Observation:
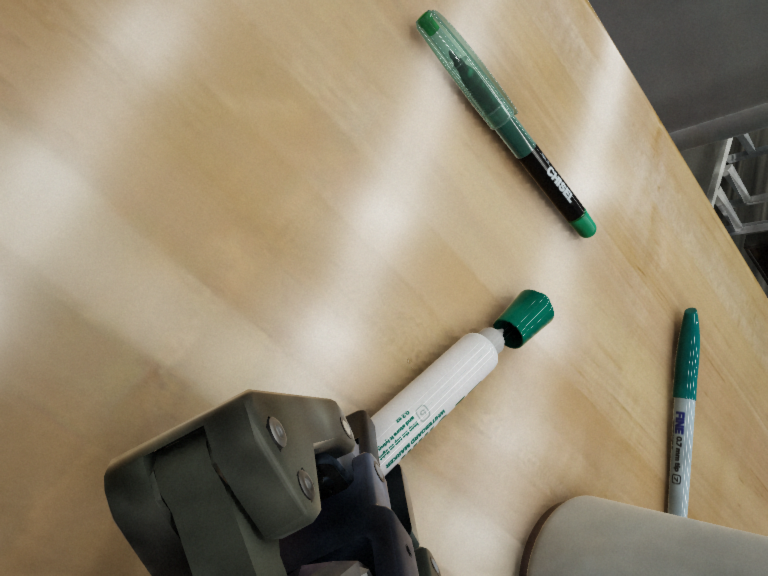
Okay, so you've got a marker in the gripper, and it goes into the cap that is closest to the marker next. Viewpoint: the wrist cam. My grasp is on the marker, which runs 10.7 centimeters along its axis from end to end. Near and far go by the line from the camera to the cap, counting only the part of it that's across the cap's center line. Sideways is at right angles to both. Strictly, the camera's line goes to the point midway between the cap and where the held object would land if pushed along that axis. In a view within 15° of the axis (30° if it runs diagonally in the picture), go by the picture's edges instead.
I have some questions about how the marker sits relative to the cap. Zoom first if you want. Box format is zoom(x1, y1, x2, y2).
zoom(430, 270, 560, 400)
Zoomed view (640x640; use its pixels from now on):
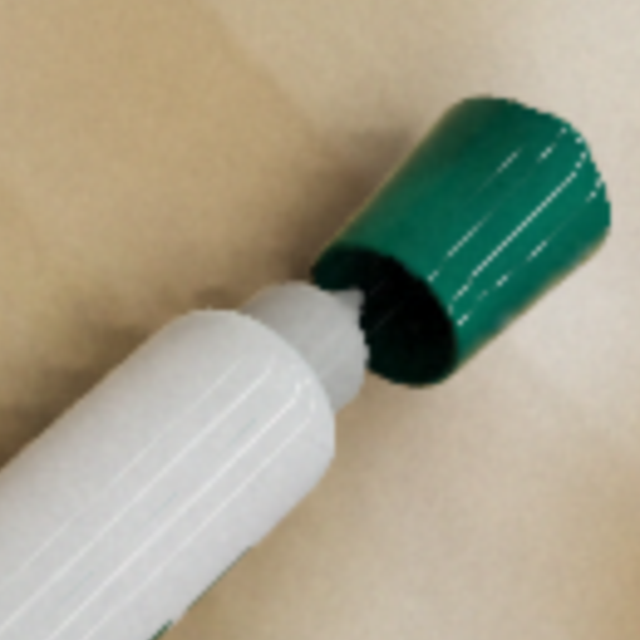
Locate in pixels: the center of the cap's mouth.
(383, 316)
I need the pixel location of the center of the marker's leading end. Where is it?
(358, 293)
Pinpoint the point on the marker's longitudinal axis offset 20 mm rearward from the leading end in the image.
(218, 424)
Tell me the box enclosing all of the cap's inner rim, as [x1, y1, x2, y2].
[315, 248, 453, 383]
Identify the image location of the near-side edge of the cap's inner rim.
(420, 280)
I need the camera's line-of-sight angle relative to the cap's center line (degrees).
52
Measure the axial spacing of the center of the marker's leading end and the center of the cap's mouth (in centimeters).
0.0
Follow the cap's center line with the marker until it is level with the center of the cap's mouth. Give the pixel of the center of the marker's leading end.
(360, 291)
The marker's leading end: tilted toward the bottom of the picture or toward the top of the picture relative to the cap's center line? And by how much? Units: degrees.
1° down
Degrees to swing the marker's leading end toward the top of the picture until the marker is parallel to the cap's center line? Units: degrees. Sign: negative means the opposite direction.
1
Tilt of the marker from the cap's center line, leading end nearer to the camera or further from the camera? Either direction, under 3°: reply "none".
none
